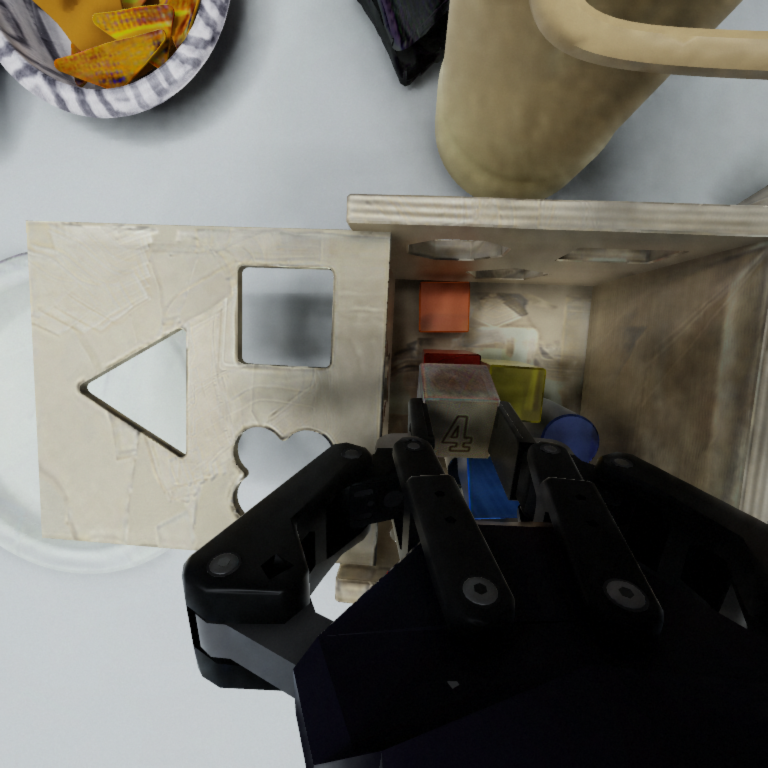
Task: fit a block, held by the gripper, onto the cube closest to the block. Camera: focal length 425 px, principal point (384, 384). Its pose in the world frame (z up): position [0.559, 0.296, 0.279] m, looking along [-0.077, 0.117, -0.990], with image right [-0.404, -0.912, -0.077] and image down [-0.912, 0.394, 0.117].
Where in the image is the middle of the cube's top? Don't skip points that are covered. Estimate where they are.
(451, 381)

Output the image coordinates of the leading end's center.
(449, 391)

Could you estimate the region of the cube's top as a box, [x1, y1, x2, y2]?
[421, 352, 481, 410]

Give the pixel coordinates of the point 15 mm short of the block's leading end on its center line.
(454, 411)

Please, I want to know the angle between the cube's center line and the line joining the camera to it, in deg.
7.9

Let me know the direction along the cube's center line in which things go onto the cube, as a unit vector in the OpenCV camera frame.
[0.08, -0.12, 0.99]

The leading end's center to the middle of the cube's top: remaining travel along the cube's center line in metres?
Unclear from nearly end-on: roughly 0.014 to 0.037 m. A look from the side would settle it.

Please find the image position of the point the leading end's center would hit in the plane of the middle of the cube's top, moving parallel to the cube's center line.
(445, 384)

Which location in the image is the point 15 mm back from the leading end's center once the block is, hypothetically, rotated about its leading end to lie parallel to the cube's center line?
(452, 396)

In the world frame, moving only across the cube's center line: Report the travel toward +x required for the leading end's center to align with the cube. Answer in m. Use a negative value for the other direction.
0.000

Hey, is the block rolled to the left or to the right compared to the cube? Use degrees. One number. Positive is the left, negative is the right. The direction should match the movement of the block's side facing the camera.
-1.4

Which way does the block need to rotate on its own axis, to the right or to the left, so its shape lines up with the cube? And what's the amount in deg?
1.4° left

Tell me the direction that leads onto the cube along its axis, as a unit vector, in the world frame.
[0.00, 0.00, -1.00]

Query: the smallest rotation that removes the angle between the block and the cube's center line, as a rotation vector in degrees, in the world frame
[7, 25, 0]

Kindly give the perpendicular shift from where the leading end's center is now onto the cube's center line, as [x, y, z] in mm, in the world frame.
[0.1, -3.1, 0.0]

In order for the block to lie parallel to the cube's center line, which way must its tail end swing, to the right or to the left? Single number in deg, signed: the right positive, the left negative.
-3.4

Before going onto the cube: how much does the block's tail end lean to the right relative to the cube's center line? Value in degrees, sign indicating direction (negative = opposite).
+3.4

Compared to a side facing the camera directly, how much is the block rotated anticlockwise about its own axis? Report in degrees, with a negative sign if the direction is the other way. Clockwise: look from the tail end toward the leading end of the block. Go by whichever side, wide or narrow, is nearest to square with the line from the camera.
-16.4

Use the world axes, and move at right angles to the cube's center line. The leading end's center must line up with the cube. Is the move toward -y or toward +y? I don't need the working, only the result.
-y

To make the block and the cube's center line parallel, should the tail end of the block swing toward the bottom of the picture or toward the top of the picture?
Up
